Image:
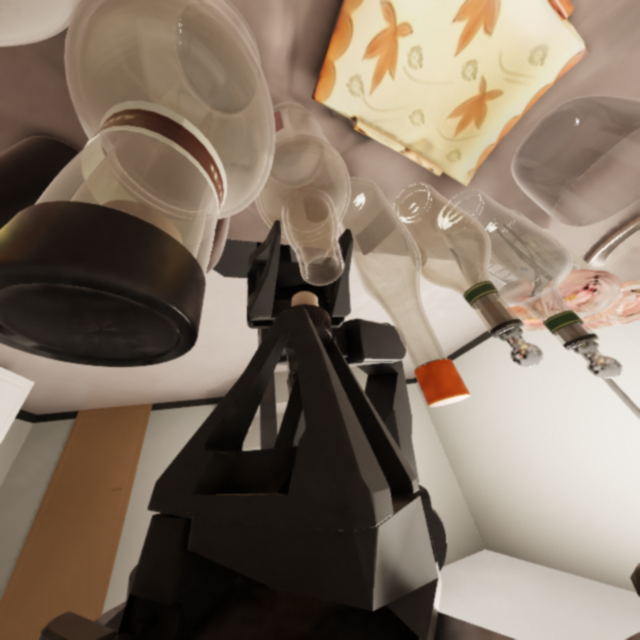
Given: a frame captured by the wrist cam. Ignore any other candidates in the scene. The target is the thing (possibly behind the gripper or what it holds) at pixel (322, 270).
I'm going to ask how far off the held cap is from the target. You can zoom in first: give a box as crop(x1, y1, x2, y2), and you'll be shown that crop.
crop(230, 210, 370, 350)
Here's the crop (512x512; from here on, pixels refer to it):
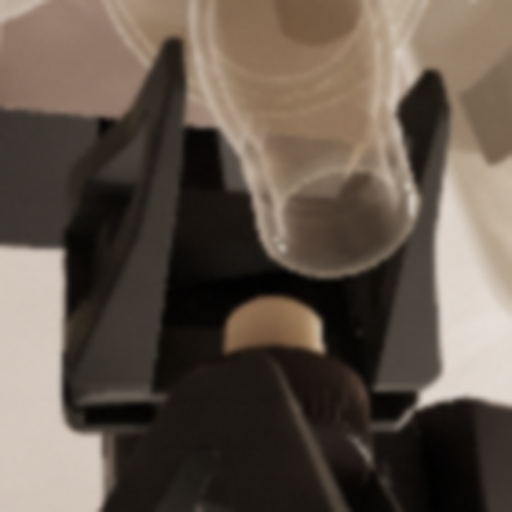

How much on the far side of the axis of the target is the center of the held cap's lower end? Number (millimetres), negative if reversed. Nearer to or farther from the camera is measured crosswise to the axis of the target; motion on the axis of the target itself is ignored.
-5.6

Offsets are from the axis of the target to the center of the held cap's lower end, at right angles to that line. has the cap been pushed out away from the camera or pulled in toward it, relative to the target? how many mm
pulled in toward the camera, 5.6 mm

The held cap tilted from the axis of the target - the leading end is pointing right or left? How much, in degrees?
7° right

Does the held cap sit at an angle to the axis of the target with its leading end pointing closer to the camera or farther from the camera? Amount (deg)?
2° farther

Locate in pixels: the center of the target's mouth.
(339, 220)

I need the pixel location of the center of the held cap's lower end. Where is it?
(273, 326)

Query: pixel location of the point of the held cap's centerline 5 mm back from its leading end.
(273, 350)

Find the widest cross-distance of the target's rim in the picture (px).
124

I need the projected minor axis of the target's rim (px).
91

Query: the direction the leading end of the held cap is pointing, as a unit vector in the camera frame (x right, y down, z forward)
[-0.04, -0.82, 0.58]

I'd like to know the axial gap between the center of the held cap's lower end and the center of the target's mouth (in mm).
25.8

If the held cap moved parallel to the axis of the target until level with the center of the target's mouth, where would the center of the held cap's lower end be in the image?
(254, 216)
